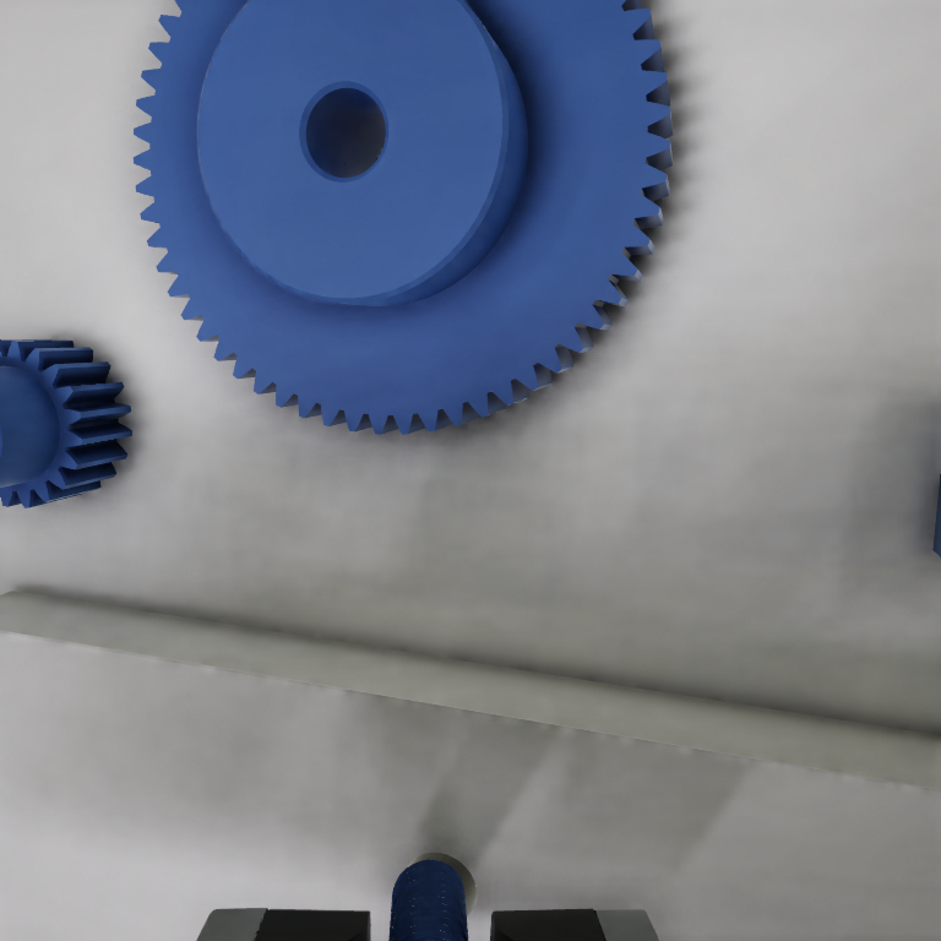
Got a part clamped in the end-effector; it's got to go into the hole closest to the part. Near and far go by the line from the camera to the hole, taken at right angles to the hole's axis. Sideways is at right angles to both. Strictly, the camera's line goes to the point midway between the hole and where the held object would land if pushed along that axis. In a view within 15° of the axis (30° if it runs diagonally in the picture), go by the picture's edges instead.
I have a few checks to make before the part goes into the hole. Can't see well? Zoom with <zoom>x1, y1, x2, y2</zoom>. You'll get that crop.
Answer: <zoom>340, 751, 530, 941</zoom>
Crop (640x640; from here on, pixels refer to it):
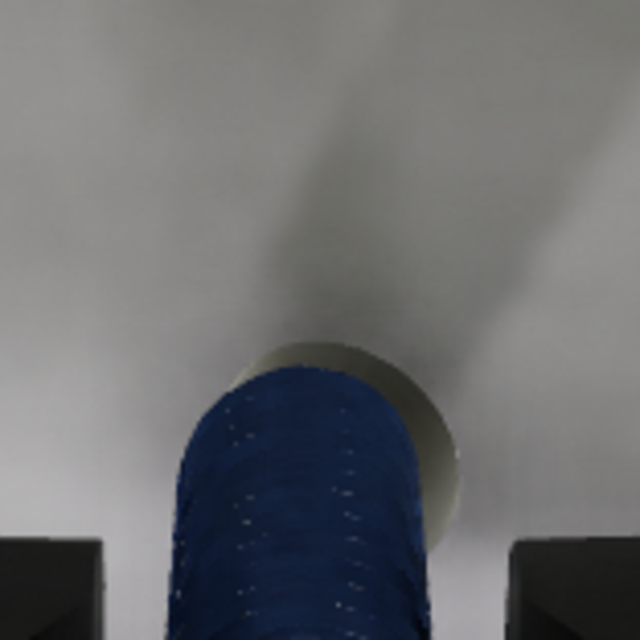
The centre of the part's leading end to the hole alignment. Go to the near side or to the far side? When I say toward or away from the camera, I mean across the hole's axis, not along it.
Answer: Far side
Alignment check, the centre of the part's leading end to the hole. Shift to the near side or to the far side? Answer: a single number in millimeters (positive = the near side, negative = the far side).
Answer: -2.4
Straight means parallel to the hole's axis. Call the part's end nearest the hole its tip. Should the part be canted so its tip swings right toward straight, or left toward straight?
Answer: Right
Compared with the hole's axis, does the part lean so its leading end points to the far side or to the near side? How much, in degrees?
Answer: 14° to the far side
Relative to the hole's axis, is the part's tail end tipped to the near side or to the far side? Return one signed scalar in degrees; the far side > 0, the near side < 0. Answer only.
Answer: -14
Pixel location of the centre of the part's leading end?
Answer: (298, 476)
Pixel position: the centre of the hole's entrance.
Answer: (336, 462)
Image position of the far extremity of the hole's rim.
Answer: (290, 559)
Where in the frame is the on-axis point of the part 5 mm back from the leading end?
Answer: (298, 557)
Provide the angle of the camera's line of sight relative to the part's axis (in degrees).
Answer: 28
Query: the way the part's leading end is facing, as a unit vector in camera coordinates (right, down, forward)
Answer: [-0.05, -0.03, 1.00]
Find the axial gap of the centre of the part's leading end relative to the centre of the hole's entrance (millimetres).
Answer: 4.6
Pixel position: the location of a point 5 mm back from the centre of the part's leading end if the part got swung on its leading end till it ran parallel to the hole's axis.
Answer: (251, 572)
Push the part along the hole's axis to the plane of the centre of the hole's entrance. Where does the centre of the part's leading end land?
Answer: (337, 395)
